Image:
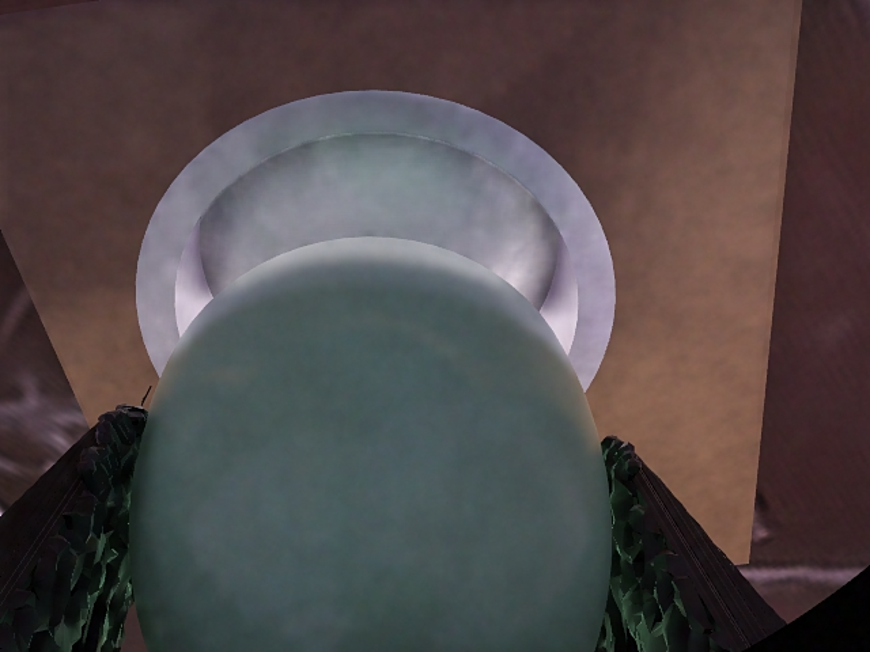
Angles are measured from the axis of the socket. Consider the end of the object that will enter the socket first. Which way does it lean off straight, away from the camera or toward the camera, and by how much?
Away from the camera, 18°
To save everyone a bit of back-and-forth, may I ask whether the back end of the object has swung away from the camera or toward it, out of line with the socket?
Toward
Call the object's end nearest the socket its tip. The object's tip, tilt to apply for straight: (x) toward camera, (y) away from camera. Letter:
x
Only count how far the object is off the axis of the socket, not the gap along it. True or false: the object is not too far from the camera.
False
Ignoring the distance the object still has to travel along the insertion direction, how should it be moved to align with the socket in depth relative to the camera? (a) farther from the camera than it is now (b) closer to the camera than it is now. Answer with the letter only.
b
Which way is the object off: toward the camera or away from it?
Away from the camera, 3.7 mm.
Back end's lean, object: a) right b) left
a
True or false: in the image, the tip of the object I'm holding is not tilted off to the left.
False
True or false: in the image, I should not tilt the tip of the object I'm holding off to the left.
True
